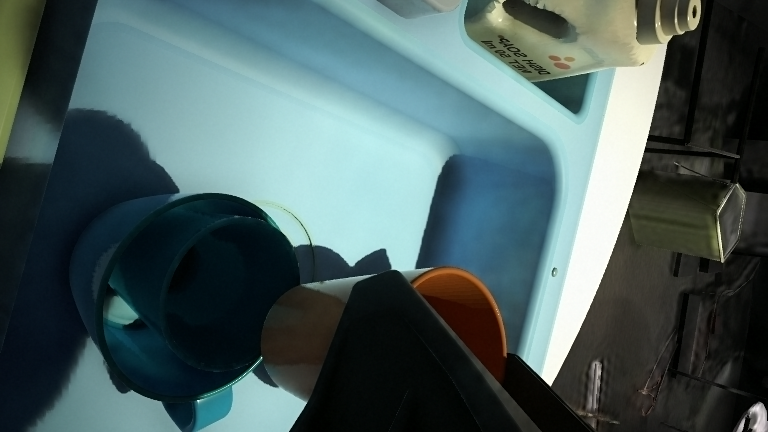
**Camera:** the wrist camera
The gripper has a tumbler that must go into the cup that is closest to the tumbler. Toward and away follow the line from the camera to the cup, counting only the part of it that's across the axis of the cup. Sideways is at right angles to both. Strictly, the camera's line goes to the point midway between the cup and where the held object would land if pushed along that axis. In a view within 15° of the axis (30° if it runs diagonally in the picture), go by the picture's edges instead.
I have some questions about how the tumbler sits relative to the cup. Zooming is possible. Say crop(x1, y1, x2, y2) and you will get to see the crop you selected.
crop(0, 12, 420, 432)
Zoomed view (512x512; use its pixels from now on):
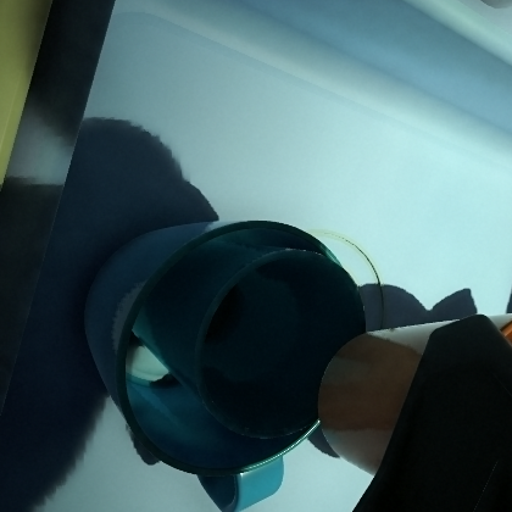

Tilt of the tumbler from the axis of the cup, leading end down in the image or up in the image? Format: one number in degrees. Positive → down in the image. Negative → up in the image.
+9

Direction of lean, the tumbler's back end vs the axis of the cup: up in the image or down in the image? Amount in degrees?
9° up

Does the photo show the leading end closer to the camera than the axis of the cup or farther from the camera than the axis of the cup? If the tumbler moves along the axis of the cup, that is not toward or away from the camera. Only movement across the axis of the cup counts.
Farther

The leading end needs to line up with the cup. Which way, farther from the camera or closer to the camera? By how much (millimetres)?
23.0 mm closer

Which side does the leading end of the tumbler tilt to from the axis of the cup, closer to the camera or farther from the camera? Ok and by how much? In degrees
9° farther

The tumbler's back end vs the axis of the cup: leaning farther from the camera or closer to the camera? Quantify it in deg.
9° closer

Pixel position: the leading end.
(374, 397)

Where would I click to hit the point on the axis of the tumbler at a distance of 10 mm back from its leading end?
(400, 402)

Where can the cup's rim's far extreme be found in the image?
(350, 375)

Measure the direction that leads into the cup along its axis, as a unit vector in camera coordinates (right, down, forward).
[-0.71, -0.16, 0.69]

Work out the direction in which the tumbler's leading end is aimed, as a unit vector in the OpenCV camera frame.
[-0.67, 0.05, 0.74]

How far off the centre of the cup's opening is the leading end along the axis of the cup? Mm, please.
6.4 mm

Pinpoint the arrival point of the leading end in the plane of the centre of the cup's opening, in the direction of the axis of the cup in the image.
(357, 389)
